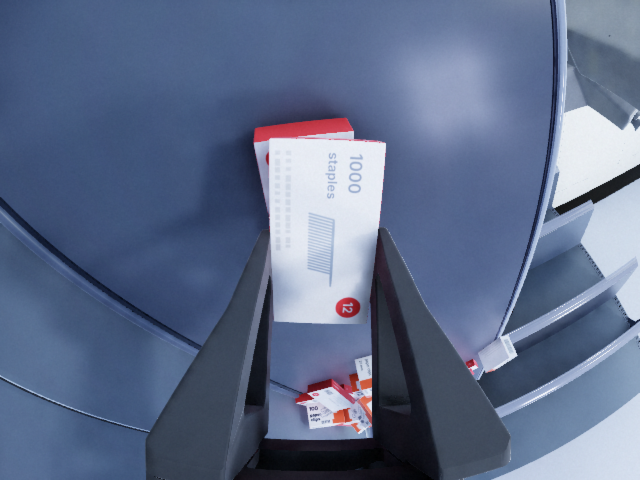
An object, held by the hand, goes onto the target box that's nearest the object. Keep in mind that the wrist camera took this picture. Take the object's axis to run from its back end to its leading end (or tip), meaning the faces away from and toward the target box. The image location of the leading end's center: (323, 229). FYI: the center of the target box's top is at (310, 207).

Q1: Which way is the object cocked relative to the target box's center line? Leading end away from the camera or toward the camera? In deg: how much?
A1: away, 26 degrees

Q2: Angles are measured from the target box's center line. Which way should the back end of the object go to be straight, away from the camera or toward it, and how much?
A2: Away from the camera, 26 degrees.

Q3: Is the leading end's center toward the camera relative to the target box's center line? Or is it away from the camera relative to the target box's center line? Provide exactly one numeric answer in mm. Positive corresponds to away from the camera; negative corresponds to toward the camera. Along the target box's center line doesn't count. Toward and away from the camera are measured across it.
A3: -2.9

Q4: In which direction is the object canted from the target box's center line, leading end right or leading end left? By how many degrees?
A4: right, 4 degrees

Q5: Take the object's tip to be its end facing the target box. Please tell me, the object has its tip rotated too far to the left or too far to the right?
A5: Too far to the right.

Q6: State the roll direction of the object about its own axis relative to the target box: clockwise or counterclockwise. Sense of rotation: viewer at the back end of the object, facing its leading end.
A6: clockwise

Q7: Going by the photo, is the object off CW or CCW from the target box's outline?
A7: It's off 6° CW.

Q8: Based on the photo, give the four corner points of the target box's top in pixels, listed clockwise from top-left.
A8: (252, 141), (355, 130), (350, 254), (278, 264)

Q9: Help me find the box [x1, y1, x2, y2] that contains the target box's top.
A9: [252, 130, 355, 264]

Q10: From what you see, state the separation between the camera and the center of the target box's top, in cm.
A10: 12.5 cm

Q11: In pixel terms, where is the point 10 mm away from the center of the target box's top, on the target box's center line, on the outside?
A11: (313, 223)

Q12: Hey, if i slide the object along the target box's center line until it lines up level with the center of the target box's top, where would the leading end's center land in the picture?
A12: (317, 200)

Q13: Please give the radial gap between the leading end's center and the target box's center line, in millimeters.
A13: 4.4 mm
